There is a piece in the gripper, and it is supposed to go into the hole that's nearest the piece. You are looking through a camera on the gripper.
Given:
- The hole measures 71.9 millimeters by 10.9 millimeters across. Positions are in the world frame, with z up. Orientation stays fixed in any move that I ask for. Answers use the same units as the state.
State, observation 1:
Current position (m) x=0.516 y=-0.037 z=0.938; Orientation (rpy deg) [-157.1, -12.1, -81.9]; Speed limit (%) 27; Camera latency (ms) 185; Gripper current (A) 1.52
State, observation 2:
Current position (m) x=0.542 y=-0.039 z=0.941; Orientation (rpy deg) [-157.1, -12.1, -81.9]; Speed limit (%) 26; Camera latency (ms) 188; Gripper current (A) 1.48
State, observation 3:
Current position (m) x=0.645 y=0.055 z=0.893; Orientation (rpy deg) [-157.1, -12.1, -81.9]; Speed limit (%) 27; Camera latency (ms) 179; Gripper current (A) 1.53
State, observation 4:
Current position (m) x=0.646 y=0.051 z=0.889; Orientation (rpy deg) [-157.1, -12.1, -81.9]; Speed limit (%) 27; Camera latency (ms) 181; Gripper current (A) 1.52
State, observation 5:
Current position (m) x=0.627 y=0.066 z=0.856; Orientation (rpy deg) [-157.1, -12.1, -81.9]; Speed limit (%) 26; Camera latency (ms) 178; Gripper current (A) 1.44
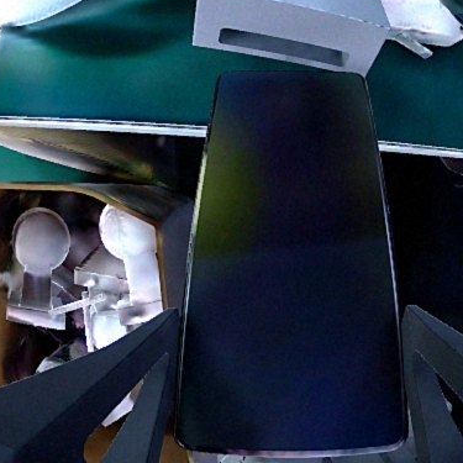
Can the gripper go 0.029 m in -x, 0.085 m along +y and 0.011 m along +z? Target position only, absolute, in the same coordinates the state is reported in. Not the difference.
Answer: x=0.598 y=0.151 z=0.867

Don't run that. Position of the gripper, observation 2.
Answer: x=0.542 y=-0.039 z=0.941
